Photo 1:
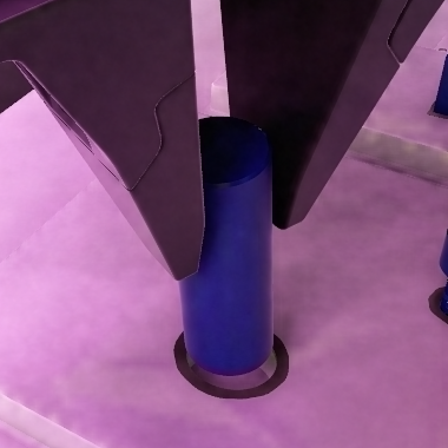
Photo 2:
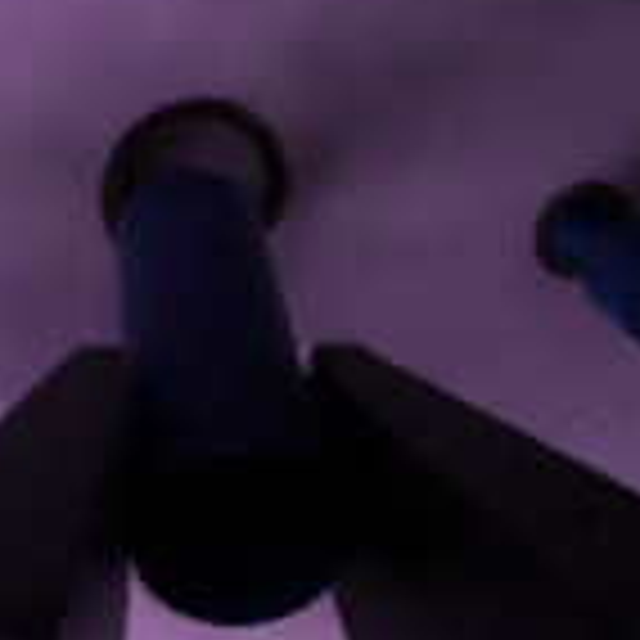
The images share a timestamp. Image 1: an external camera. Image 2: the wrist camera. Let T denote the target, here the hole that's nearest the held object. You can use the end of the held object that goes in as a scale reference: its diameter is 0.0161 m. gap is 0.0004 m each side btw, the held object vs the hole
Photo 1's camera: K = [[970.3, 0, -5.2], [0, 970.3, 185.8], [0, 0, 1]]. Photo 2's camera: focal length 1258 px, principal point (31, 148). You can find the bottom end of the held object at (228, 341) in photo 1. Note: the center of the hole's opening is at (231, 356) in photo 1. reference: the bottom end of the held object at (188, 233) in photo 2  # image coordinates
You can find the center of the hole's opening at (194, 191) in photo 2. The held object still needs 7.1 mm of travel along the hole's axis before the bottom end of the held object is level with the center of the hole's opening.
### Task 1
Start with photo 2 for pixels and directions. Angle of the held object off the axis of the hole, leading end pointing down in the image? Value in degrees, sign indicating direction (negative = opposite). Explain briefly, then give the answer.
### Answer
Leading end at (188, 233)
30 mm back along its center line: (215, 393)
If it were straight, that would be at (275, 365)
The difference has a component of 27.8 px down in the image
At about 10.24 px/mm, that's 27.8 / 10.24 = 2.7 mm
Its tail end leans asin(2.7 / 30) = 5° that way, so its leading end points up in the image
=> -5
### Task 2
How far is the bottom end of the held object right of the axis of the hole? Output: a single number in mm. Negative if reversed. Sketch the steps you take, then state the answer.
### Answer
Leading end at (188, 233), hole at (194, 191)
Gap along the axis ≈ 7.1 mm
Pushed straight in, it lands at (172, 210)
Its miss has a component of 21.2 px left
Scale that way ≈ 8.55 px/mm
Offset = 21.2 / 8.55 = 2.5 mm
=> -2.5
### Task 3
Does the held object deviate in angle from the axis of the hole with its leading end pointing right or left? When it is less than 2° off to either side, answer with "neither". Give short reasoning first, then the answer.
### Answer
Leading end at (188, 233)
30 mm back along its center line: (215, 393)
If it were straight, that would be at (275, 365)
The difference has a component of 56.3 px left
At about 11.17 px/mm, that's 56.3 / 11.17 = 5.0 mm
Its tail end leans asin(5.0 / 30) = 10° that way, so its leading end points right
=> right
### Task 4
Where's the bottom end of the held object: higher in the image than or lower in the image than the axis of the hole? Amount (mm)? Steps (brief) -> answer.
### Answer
Leading end at (188, 233), hole at (194, 191)
Gap along the axis ≈ 7.1 mm
Pushed straight in, it lands at (172, 210)
Its miss has a component of 17.7 px down in the image
Scale that way ≈ 8.19 px/mm
Offset = 17.7 / 8.19 = 2.2 mm
=> lower, 2.2 mm
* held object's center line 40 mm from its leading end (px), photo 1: (220, 192)
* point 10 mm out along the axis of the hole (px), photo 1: (234, 318)
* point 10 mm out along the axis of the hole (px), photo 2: (218, 224)
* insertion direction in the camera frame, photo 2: [-0.14, -0.32, 0.94]
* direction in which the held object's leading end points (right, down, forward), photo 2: [0.03, -0.40, 0.91]
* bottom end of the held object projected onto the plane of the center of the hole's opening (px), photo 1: (226, 367)
